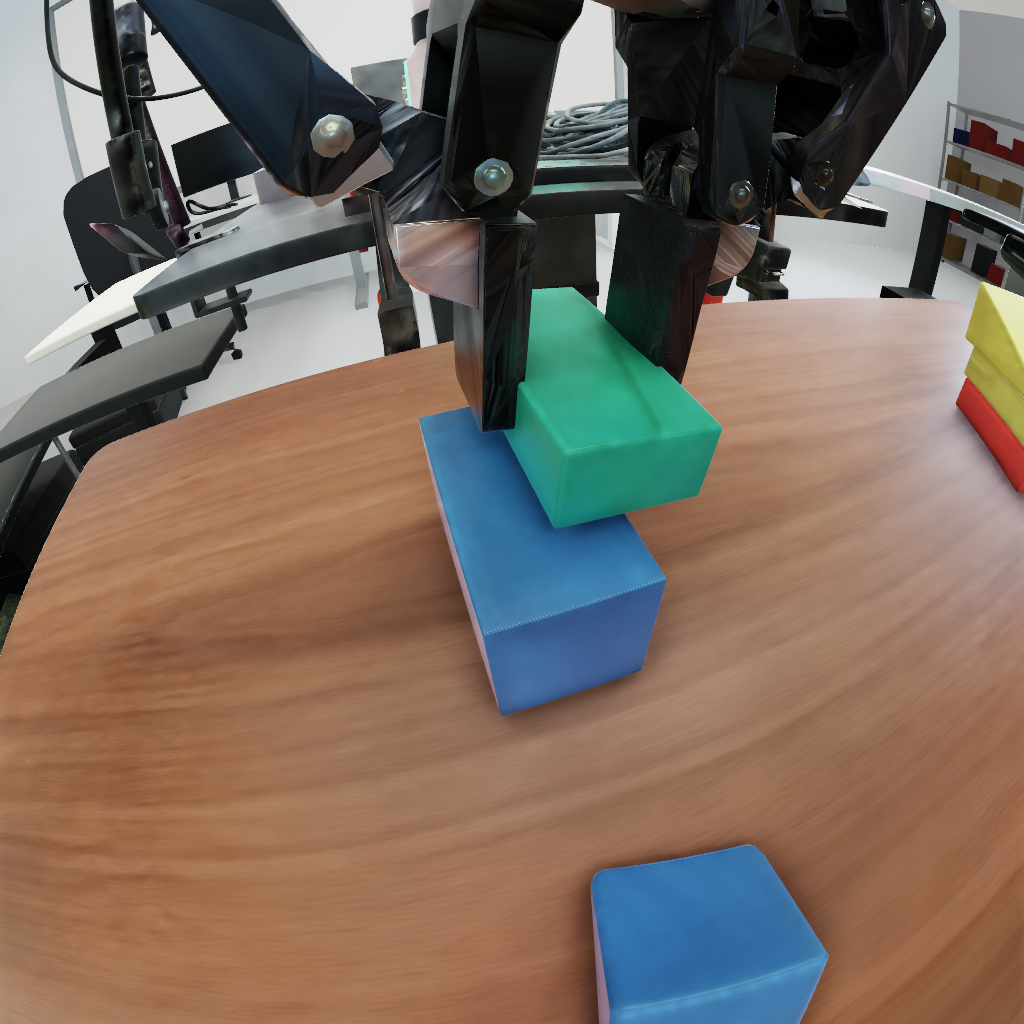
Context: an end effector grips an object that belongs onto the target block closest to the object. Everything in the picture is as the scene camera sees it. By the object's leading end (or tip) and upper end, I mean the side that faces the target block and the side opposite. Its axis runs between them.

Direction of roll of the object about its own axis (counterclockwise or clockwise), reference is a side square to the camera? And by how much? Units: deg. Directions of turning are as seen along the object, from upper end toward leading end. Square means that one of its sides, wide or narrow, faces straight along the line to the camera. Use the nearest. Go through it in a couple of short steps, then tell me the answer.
Across its leading end, its midline runs from (495, 421) to (622, 402)
Square to the camera, that would run from (493, 403) to (630, 419)
So it's rolled about 26° counterclockwise
Answer: Counterclockwise, 26°
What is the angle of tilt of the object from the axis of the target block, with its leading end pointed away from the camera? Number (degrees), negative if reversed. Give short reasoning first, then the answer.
If it were straight, the object would be seen about 58° from end-on
It's seen about 56° from end-on
Its upper end leans 58 - 56 = 2° towards the camera, so its leading end points away from the camera
Answer: 2
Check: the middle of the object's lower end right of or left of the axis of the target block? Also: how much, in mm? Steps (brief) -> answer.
Leading end at (562, 411), target block at (518, 481)
Gap along the axis ≈ 4.2 mm
Pushed straight on, it lands at (562, 428)
Its miss has a component of 46.0 px right
Scale that way ≈ 5.15 px/mm
Offset = 46.0 / 5.15 = 8.9 mm
Answer: Right, 8.9 mm
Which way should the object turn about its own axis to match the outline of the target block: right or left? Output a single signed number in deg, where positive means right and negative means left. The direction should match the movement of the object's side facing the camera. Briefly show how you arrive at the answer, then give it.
Across its leading end, its midline runs from (495, 421) to (622, 402)
Matched to the target block, that would run from (495, 420) to (623, 403)
So it's rolled about 1° right
Answer: -1
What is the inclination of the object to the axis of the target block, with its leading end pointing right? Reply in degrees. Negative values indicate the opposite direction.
-6
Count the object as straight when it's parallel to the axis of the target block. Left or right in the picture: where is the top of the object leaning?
Right
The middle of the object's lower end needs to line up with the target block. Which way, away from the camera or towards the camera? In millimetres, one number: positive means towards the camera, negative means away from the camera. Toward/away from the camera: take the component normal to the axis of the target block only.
16.5
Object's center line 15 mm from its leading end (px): (569, 345)
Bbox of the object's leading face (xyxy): [460, 340, 700, 532]
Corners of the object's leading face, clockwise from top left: (460, 353), (567, 340), (700, 497), (551, 532)
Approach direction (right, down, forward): [0.07, 0.72, 0.69]
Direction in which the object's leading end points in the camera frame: [-0.03, 0.70, 0.71]
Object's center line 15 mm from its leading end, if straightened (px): (560, 344)
